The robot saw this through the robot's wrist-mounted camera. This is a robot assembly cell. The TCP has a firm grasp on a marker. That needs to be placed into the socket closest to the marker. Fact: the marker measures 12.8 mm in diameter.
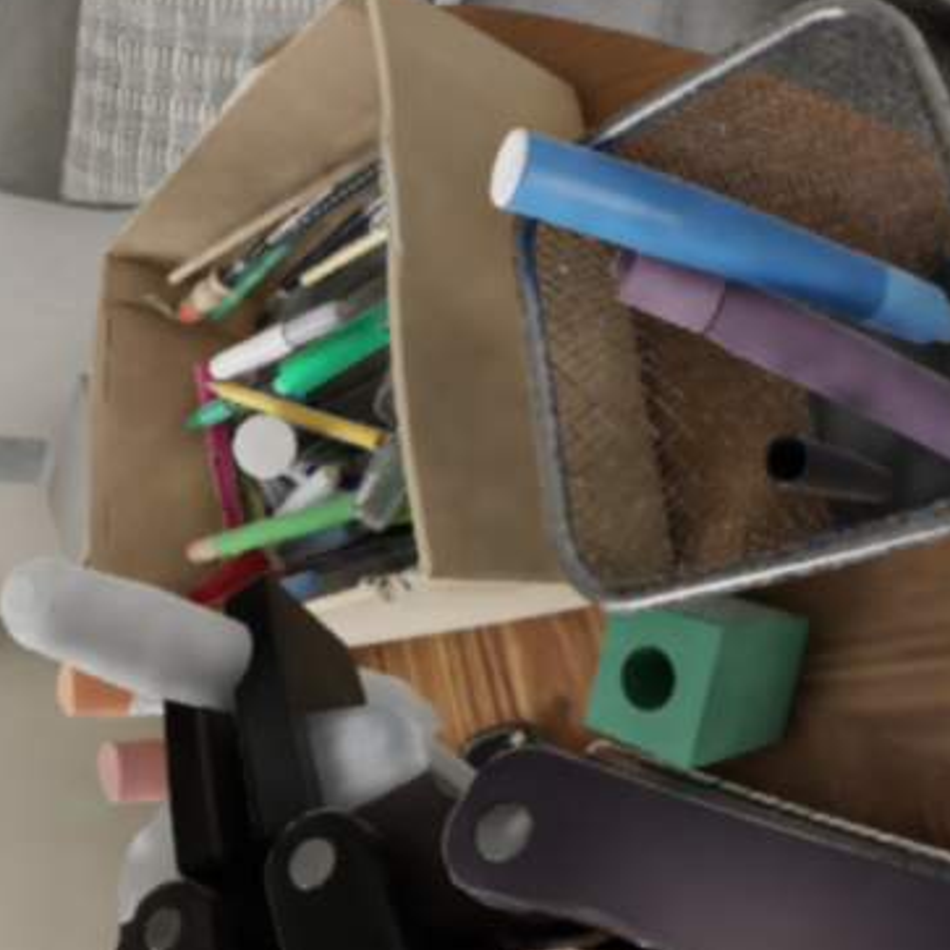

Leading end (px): (436, 726)
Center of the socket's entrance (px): (647, 678)
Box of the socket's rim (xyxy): [621, 646, 675, 711]
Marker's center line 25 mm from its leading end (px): (386, 712)
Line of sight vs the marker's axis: 21°
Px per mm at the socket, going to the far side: 3.2
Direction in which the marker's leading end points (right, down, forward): [0.35, 0.40, 0.85]
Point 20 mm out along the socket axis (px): (599, 685)
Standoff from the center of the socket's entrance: 71.9 mm
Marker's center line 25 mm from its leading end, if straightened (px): (333, 736)
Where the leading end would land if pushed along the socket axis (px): (646, 697)

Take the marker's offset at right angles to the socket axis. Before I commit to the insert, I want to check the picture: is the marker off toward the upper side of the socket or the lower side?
It's off toward the lower side in the picture.

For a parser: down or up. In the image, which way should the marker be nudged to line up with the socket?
up

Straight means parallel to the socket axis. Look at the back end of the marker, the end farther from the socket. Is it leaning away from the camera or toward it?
Toward it

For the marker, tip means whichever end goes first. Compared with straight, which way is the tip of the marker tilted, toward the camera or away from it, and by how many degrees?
Away from the camera, 29°

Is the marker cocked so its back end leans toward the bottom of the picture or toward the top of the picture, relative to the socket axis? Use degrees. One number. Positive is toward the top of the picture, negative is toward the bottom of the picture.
+8

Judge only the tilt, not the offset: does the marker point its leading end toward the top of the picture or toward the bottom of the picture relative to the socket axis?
Down
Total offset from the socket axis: 4.8 mm
